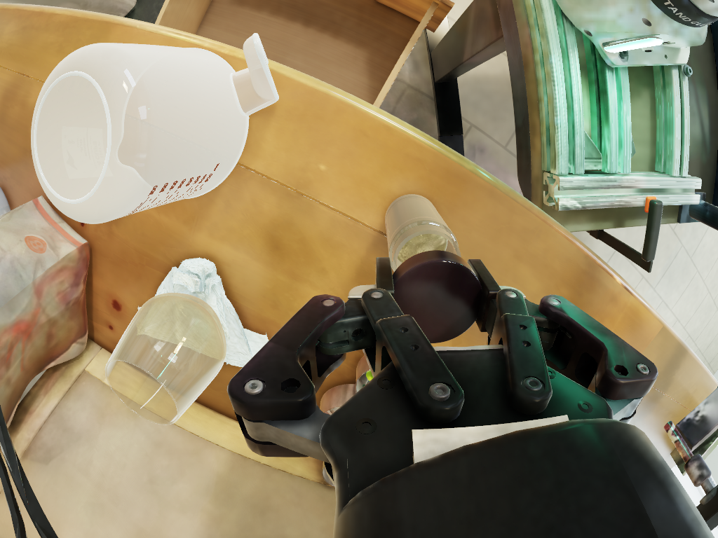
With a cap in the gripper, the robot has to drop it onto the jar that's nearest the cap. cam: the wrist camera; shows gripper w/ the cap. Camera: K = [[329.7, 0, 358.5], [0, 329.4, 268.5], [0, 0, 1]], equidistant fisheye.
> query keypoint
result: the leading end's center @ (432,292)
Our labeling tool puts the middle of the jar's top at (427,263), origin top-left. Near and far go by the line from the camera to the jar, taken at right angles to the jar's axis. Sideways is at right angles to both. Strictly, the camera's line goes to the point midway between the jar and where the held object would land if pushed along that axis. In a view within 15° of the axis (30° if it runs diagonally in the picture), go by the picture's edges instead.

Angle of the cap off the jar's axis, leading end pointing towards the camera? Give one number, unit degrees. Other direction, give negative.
0
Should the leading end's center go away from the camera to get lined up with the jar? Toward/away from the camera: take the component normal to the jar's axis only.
no
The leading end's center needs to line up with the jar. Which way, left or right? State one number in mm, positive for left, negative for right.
-2
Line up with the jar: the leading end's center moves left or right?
right
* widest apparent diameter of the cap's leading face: 91 px
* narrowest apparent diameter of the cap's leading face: 78 px
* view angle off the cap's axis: 31 degrees
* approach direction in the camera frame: [0.04, -0.42, 0.91]
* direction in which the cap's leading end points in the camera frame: [0.04, -0.42, 0.91]
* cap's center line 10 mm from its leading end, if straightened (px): (436,303)
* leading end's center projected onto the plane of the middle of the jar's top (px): (425,268)
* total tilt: 0 degrees
